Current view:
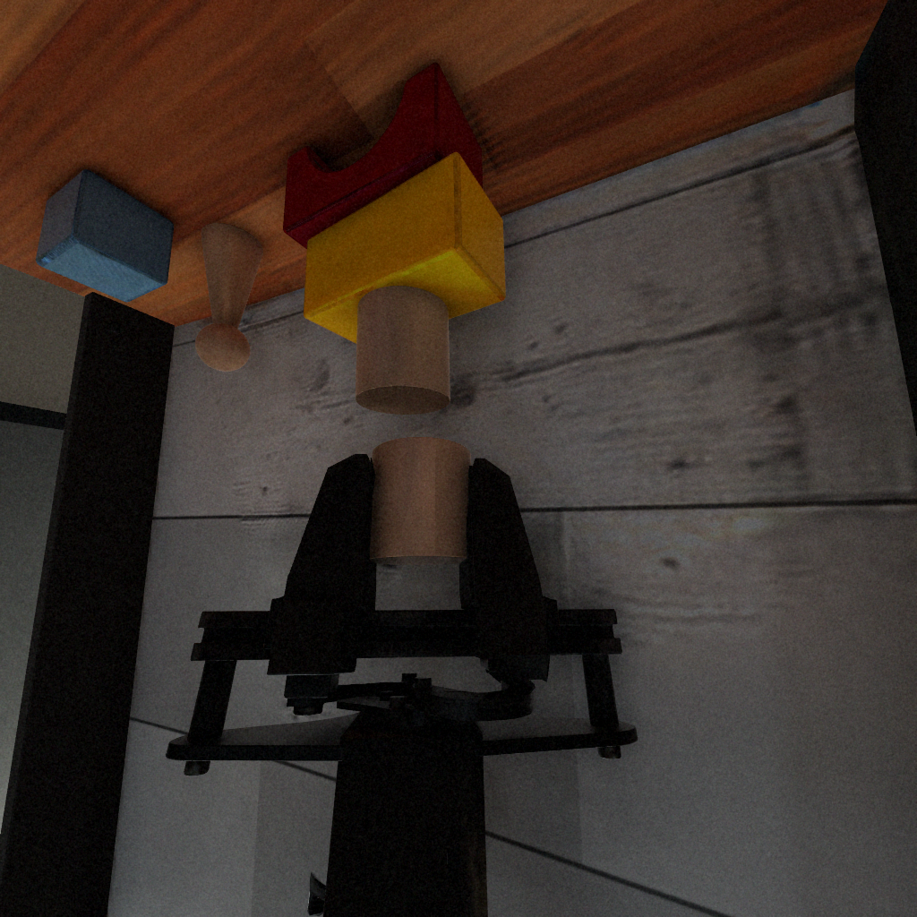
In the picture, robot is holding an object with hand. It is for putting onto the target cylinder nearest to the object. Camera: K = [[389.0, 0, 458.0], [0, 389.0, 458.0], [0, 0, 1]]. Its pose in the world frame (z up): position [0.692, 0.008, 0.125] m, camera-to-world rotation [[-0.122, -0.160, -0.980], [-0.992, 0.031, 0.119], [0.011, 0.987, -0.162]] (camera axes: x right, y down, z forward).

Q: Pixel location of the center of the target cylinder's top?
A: (403, 402)

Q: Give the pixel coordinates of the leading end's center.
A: (422, 455)

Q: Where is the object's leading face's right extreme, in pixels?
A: (470, 456)

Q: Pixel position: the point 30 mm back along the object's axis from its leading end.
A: (420, 560)

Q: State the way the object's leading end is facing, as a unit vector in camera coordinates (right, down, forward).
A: [-0.02, -0.94, 0.33]

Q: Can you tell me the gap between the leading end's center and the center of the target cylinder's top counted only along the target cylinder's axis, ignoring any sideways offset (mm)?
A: 16.7 mm

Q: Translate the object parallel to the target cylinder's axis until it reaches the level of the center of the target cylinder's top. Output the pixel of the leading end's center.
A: (422, 400)

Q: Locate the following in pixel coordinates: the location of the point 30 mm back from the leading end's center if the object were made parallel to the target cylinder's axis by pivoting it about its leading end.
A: (421, 560)

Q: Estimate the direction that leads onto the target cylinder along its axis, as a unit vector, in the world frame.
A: [0.00, 0.00, -1.00]

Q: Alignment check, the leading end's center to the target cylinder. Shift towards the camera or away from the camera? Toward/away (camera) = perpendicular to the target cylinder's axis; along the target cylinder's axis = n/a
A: Away

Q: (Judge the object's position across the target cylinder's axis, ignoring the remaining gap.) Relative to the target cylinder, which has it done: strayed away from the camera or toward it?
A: toward

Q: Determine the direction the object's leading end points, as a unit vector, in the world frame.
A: [-0.17, 0.03, -0.98]

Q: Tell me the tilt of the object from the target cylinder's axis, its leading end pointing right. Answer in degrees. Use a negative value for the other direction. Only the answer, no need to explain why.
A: 1

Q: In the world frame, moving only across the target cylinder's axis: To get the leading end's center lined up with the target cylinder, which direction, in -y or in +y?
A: +y

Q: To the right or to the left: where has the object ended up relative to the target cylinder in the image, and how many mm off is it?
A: To the right, 5.7 mm

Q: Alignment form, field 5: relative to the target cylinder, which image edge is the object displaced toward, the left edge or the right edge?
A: Right edge

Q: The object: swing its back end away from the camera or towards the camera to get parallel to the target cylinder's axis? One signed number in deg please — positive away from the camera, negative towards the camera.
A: 10
